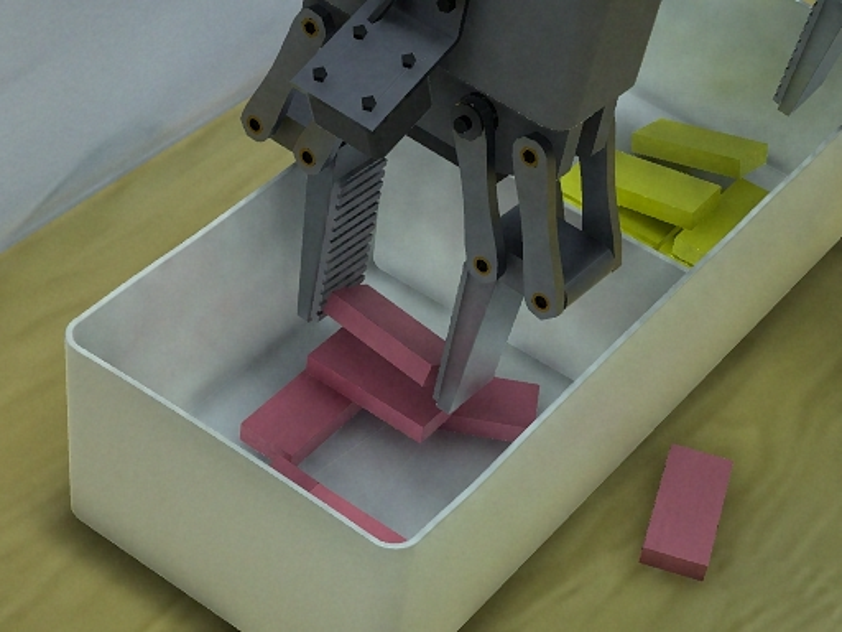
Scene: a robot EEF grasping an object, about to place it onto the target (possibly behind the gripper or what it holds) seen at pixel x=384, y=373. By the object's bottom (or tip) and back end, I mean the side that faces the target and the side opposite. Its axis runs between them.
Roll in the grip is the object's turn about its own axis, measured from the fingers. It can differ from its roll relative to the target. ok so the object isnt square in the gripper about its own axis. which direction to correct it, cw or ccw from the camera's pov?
ccw

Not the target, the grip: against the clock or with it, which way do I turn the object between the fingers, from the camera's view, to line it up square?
against

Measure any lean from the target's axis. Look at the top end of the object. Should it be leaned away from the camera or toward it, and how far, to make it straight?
Toward the camera, 21 degrees

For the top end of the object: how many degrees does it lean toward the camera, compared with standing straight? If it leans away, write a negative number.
-21°

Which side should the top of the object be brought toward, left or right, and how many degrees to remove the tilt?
Left, 14°

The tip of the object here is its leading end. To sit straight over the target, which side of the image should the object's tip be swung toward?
Right

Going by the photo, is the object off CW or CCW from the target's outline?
It's off 9° CW.

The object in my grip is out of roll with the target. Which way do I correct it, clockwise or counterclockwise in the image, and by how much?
Counterclockwise, by 9°.
